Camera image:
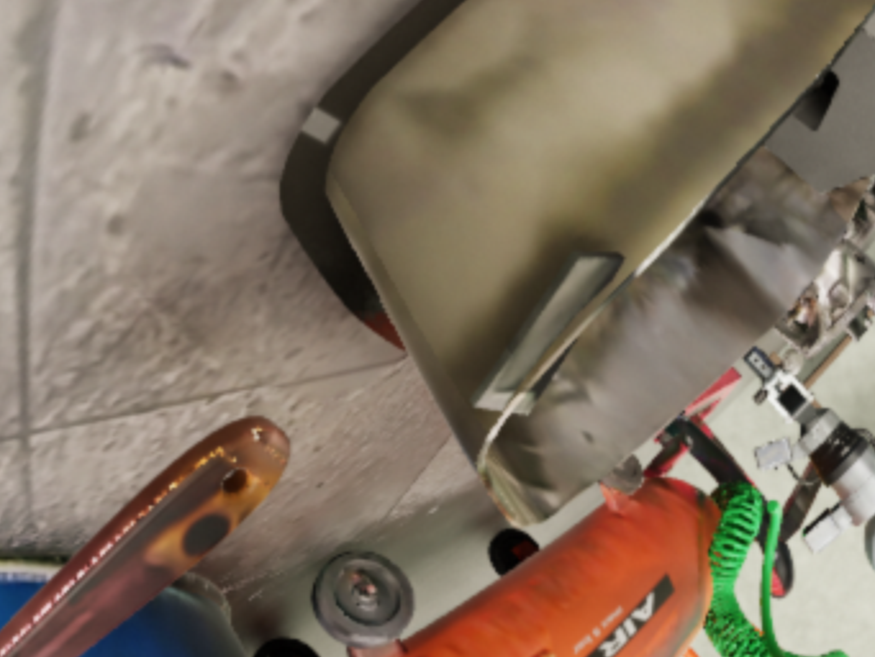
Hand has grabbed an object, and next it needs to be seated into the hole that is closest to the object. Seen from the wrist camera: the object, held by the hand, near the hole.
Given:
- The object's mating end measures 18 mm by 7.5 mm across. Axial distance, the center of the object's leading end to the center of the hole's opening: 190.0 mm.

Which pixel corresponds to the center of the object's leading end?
(280, 428)
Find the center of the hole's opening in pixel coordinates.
(813, 94)
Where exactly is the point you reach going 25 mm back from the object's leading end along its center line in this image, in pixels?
(180, 518)
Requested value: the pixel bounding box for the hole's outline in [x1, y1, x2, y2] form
[786, 54, 841, 134]
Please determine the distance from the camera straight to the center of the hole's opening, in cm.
22.3 cm
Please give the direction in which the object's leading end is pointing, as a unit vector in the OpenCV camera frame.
[0.73, -0.65, 0.20]
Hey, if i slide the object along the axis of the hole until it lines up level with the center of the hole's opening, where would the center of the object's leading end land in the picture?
(812, 94)
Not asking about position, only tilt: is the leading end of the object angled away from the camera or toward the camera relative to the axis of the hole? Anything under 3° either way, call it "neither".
away
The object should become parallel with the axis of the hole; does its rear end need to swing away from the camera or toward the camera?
away
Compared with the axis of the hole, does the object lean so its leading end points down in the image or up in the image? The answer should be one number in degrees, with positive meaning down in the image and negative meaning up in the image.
-11
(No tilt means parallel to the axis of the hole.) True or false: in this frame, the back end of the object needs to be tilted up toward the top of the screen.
True
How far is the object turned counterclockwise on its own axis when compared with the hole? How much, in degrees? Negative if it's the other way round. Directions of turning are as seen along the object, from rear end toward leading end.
22
